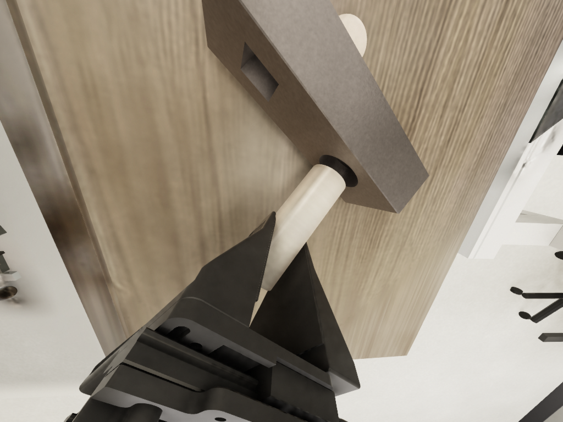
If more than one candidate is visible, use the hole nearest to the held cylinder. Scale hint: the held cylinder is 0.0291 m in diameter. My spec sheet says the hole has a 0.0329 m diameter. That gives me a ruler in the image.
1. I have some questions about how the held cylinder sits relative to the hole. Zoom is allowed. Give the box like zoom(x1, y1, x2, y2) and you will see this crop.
zoom(230, 140, 370, 280)
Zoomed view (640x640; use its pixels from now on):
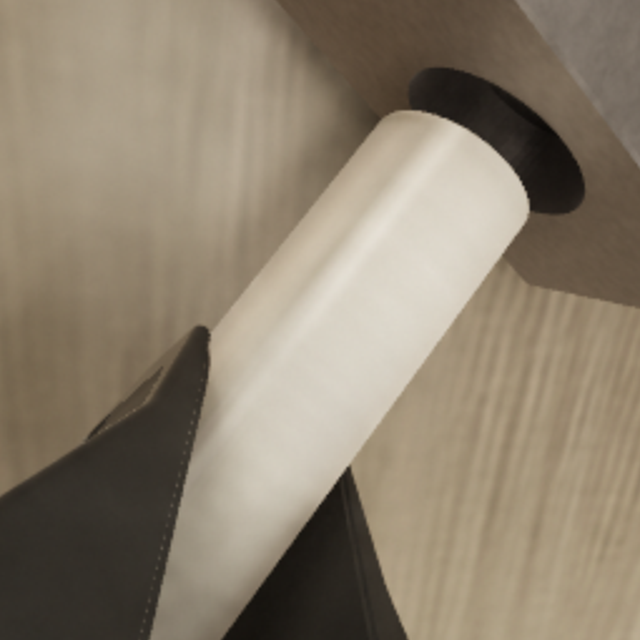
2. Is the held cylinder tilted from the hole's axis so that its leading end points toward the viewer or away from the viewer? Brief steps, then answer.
If it were straight, the held cylinder would be seen about 69° from end-on
It's seen about 62° from end-on
Its back end leans 69 - 62 = 7° toward the viewer, so its leading end points away from the viewer
Final answer: away
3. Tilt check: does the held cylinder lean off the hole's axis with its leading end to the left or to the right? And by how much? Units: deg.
left, 3°
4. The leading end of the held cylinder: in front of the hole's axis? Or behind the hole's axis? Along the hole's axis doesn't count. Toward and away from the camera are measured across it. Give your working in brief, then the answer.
Leading end at (449, 174), hole at (491, 144)
Gap along the axis ≈ 5.2 mm
Pushed straight in, it lands at (469, 151)
Its miss has a component of 19.0 px away from the viewer
Scale that way ≈ 2.64 px/mm
Offset = 19.0 / 2.64 = 7.2 mm
Final answer: behind
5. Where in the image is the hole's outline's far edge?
(464, 175)
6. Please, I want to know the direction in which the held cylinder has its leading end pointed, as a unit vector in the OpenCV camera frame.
[0.61, -0.77, 0.19]
